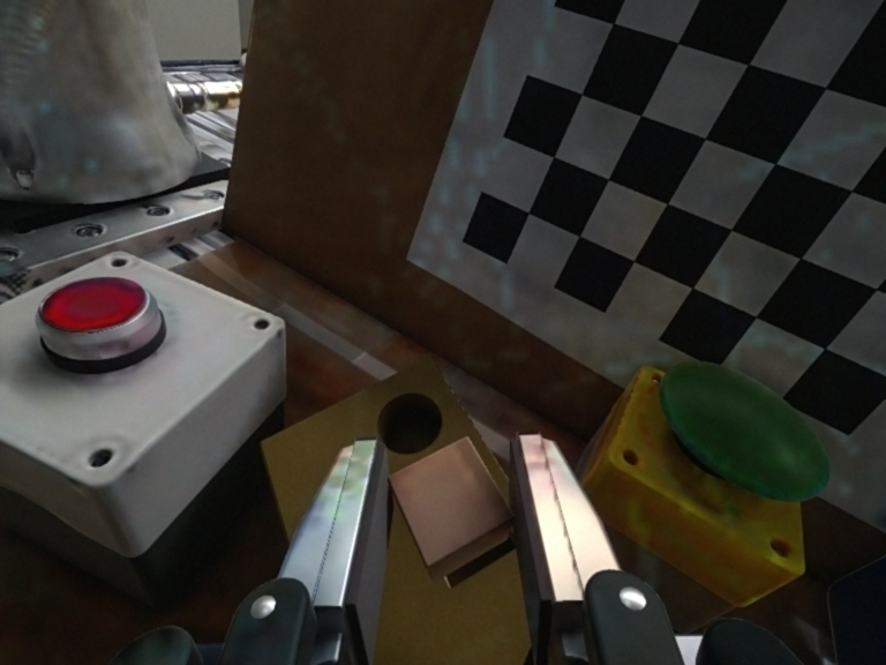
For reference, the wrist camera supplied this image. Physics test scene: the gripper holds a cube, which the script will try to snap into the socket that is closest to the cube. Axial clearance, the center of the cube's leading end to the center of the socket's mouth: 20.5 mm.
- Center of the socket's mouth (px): (465, 529)
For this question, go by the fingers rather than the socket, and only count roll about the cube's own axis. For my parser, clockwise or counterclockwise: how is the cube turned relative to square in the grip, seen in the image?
counterclockwise
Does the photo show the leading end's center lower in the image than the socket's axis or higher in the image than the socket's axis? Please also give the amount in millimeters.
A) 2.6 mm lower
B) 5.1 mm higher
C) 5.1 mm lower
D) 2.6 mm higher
A
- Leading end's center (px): (451, 520)
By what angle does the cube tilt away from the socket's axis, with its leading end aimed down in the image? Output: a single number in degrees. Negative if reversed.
0
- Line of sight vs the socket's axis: 13°
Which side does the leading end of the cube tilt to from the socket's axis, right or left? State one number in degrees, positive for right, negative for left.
-4
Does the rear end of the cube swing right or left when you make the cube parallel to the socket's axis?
Left
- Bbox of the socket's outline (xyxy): [414, 476, 520, 589]
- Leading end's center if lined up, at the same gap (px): (459, 509)
